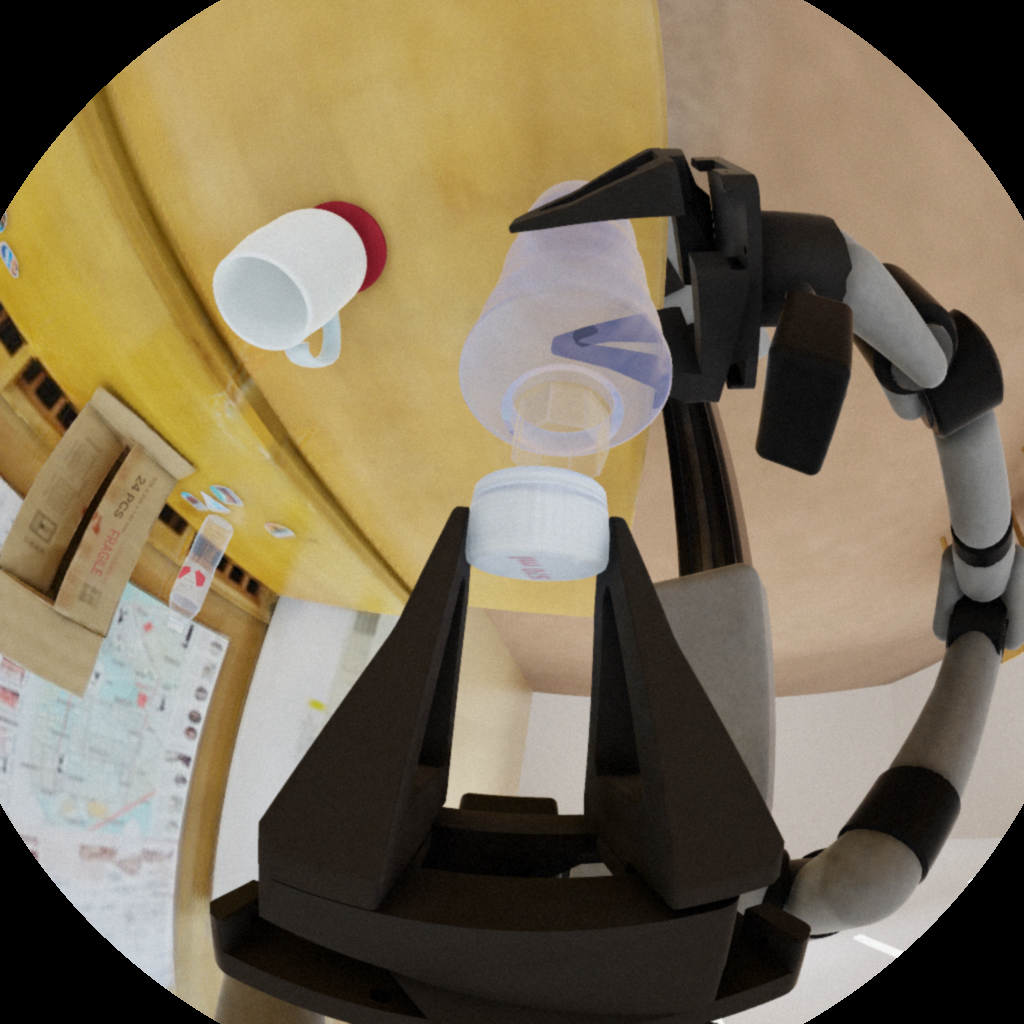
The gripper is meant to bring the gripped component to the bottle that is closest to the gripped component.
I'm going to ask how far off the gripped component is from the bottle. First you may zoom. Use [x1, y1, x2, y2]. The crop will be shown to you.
[350, 300, 660, 610]
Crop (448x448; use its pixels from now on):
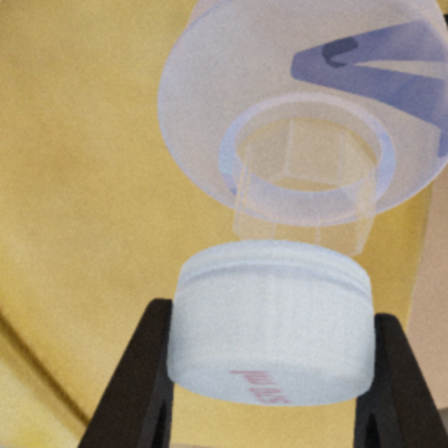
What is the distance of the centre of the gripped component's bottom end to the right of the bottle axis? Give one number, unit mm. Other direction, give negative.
-3.5
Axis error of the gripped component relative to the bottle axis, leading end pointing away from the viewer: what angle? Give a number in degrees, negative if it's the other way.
-14
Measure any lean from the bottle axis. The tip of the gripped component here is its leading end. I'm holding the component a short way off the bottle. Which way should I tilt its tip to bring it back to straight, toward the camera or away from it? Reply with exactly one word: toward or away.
away
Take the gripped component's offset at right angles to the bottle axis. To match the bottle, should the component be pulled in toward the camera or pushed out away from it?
Pushed out
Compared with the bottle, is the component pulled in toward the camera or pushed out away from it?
Pulled in
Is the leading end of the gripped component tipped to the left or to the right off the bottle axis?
left
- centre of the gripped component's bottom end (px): (275, 280)
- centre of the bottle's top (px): (301, 224)
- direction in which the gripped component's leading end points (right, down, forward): [0.08, -0.94, 0.34]
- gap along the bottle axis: 16.2 mm
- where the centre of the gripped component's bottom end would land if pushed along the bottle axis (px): (284, 210)
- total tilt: 14°
